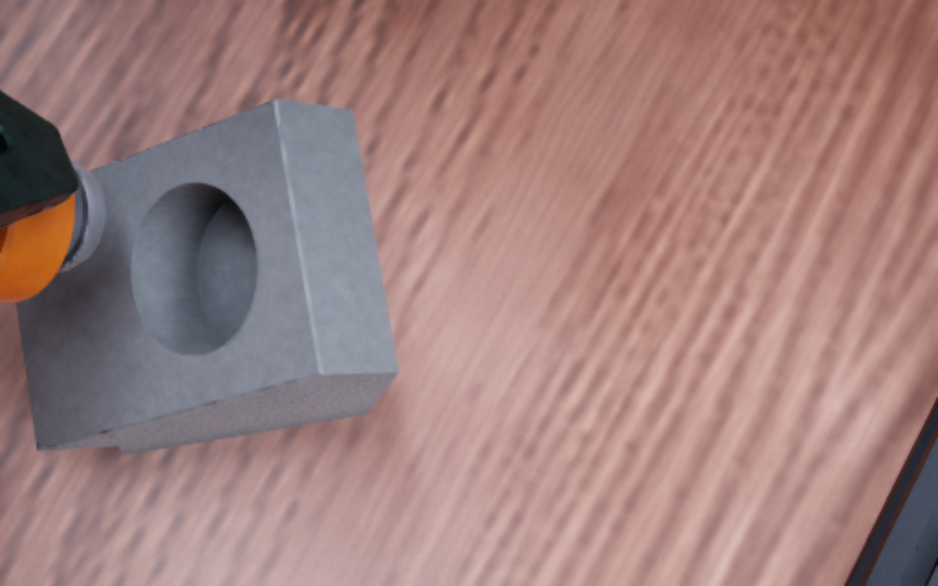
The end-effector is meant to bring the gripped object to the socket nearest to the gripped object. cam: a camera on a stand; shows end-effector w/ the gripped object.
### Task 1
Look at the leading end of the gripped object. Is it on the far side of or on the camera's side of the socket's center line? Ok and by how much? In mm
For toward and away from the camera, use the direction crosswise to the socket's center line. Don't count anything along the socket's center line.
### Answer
5.4 mm to the far side

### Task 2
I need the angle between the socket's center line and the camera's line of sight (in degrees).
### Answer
43.9

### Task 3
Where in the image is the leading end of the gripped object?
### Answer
x=72, y=215

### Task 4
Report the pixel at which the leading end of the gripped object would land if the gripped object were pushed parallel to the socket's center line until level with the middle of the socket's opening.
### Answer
x=174, y=221

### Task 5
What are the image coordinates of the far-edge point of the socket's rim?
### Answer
x=130, y=265

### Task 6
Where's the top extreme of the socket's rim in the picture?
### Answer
x=196, y=182

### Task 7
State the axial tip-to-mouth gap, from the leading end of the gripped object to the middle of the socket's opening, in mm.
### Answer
26.1

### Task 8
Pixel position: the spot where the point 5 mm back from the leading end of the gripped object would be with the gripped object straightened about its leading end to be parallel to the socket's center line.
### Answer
x=51, y=214

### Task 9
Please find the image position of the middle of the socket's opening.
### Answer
x=192, y=269

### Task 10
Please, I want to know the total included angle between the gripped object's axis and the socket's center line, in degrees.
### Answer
0.7
